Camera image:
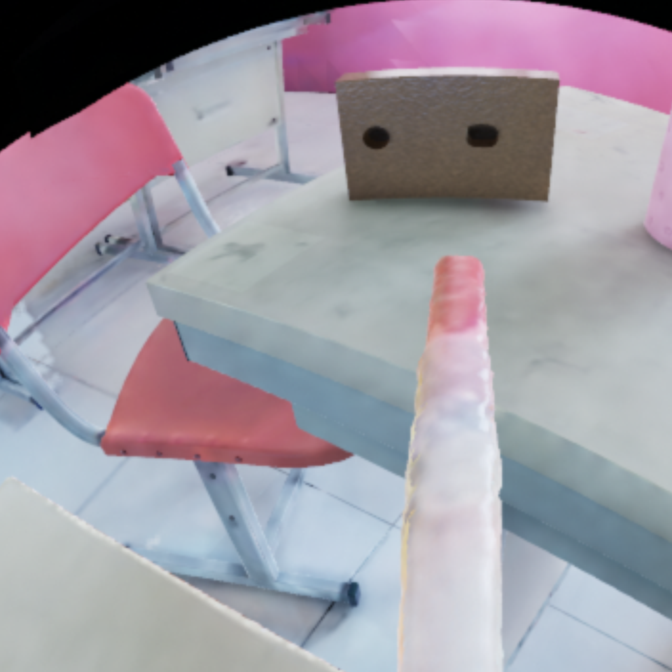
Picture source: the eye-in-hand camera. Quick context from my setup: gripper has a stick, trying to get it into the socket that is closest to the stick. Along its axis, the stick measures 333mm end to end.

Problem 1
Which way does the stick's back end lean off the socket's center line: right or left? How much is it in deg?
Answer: Right, 2°

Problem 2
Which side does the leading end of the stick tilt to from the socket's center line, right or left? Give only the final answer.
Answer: Left

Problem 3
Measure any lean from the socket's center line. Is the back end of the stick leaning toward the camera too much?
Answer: Yes

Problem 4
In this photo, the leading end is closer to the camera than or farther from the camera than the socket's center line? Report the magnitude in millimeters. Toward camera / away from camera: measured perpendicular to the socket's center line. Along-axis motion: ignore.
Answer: 0 mm

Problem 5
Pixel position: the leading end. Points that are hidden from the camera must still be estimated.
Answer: (459, 272)

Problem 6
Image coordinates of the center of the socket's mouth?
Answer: (481, 135)

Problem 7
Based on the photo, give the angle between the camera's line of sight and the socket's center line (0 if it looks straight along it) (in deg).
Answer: 18°

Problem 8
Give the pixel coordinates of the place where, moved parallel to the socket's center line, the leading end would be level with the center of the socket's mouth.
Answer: (481, 136)
